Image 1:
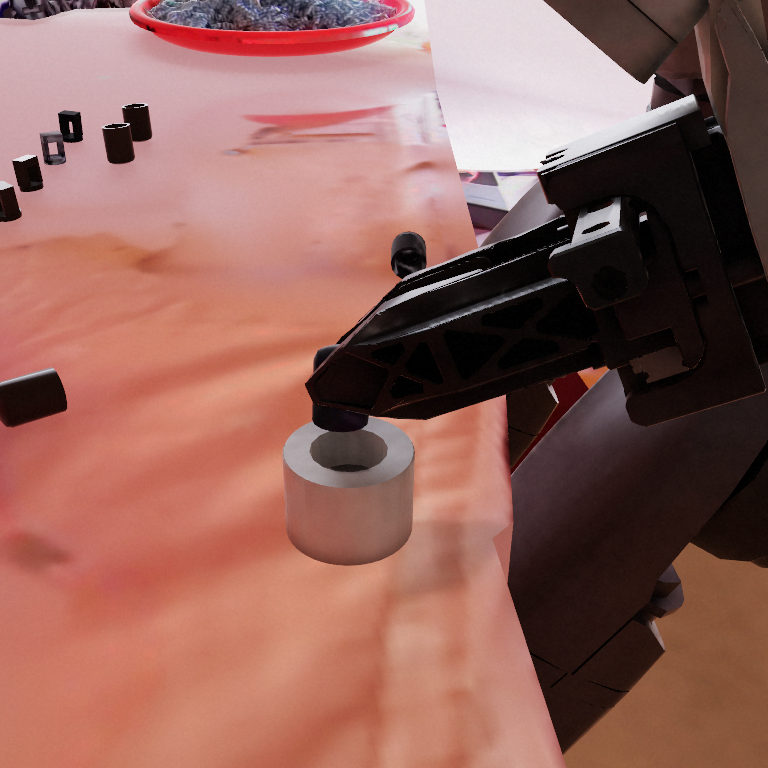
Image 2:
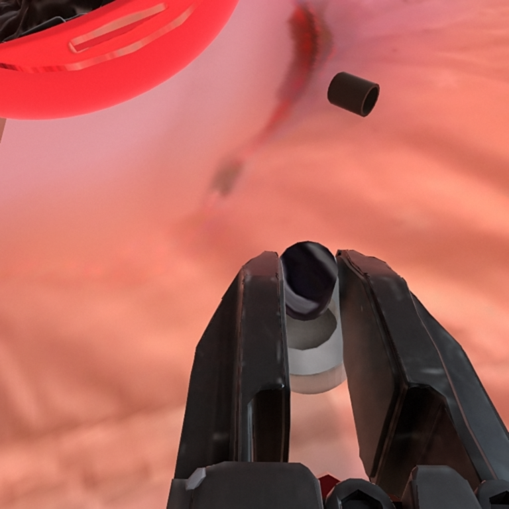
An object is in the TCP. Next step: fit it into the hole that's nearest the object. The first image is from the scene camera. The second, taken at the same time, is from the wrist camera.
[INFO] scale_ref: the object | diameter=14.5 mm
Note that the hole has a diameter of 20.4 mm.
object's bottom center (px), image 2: [303, 295]
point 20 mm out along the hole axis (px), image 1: [348, 384]
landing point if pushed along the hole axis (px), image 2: [305, 307]
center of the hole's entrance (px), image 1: [348, 449]
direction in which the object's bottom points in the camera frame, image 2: [0.05, 0.49, 0.87]
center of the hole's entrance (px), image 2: [302, 315]
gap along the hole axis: 8.1 mm
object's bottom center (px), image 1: [340, 419]
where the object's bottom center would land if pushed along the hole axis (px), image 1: [340, 445]
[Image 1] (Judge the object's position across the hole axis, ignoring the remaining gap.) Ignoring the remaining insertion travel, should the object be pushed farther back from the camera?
No.
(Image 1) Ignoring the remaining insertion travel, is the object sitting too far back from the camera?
Yes.
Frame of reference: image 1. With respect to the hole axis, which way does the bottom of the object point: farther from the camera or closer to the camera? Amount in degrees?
closer, 7°
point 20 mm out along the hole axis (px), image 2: [296, 286]
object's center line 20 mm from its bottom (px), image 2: [308, 261]
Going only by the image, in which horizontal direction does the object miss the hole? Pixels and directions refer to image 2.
Rightward
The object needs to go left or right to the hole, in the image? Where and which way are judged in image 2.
Left
